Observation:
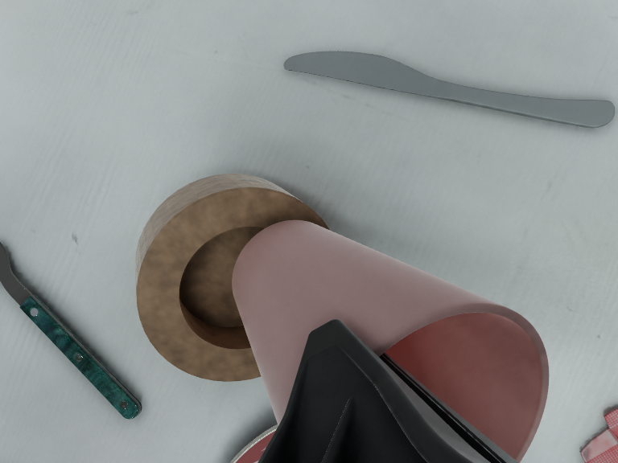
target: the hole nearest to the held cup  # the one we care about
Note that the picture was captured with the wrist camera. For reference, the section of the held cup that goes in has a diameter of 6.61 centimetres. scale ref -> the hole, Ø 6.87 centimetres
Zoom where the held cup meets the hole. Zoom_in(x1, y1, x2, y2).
zoom_in(140, 100, 460, 420)
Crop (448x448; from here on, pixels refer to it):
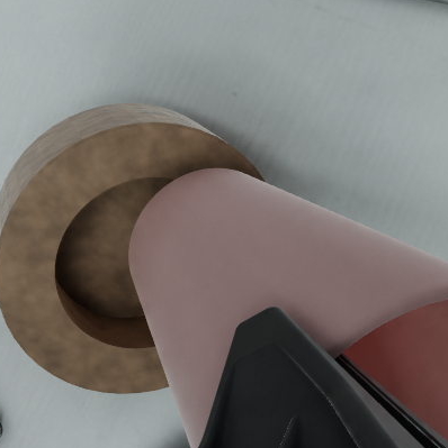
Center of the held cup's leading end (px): [206, 244]
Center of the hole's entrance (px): [149, 265]
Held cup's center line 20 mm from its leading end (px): [226, 265]
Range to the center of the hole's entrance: 25.7 cm
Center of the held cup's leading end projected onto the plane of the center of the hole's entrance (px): [203, 240]
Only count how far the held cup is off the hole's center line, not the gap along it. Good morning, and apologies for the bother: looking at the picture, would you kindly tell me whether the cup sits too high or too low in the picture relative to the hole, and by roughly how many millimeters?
Too high, by 7.4 mm
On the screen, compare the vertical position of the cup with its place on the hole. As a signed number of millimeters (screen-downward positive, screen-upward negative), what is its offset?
-7.4 mm
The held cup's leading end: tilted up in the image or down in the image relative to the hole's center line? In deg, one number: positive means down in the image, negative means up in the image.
-2
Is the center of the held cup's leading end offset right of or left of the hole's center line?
Right
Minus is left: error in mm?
21.1 mm
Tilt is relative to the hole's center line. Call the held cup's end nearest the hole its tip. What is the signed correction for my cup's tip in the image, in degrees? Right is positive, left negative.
3°
